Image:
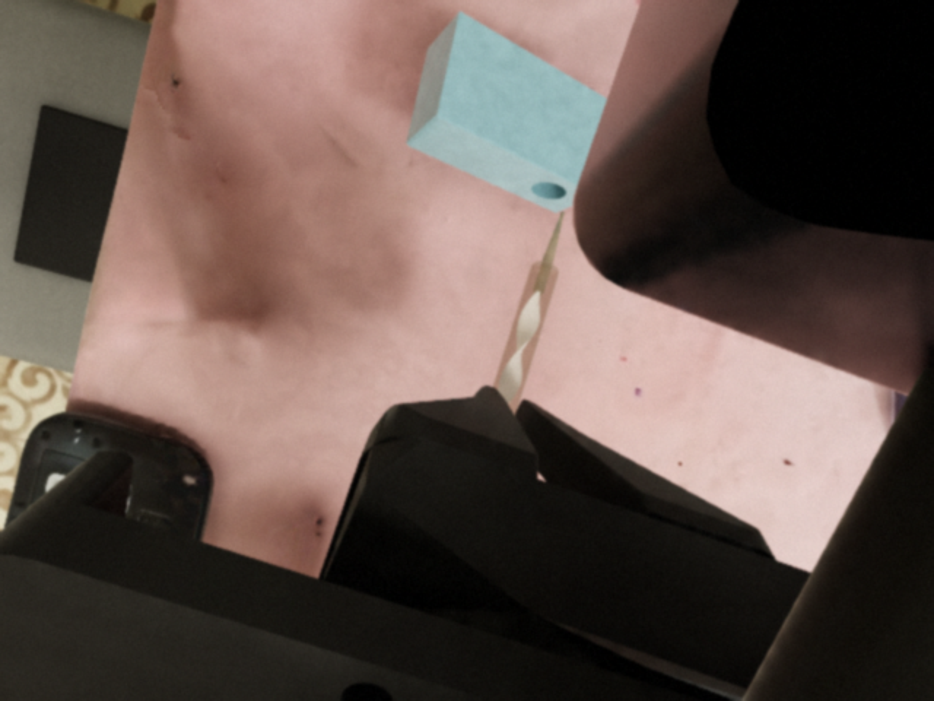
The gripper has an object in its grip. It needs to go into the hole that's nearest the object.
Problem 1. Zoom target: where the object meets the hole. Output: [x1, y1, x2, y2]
[470, 130, 640, 300]
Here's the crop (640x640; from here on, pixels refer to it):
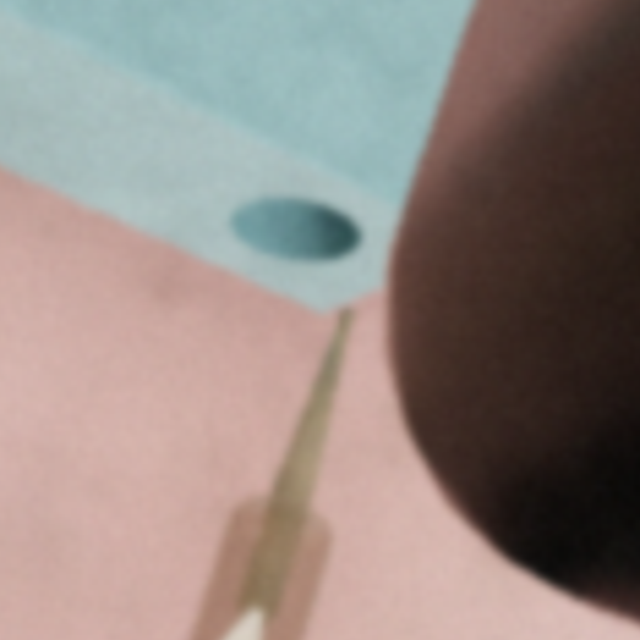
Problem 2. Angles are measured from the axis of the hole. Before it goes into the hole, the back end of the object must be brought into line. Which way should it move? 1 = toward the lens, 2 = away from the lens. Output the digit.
2
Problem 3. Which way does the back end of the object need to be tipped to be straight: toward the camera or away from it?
The back end needs to be tipped away from the camera.
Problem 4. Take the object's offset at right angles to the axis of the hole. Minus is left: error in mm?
4.8 mm
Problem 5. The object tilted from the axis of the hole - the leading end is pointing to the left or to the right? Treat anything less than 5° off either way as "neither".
right
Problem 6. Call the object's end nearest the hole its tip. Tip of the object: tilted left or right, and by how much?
Right by 7°
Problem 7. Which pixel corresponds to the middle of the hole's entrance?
(295, 230)
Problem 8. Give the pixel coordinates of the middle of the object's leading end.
(348, 310)
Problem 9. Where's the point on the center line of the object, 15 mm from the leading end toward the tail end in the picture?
(291, 495)
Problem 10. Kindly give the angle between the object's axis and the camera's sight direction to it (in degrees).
62
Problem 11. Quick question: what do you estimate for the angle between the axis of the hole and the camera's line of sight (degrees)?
64
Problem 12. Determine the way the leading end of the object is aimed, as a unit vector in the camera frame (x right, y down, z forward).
[0.31, -0.92, 0.23]
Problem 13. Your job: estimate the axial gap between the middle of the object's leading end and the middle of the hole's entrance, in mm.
4.2
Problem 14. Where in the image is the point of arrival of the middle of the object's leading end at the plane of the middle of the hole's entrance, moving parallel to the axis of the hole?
(358, 256)
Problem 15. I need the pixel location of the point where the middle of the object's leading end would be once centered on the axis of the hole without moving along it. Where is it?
(285, 285)
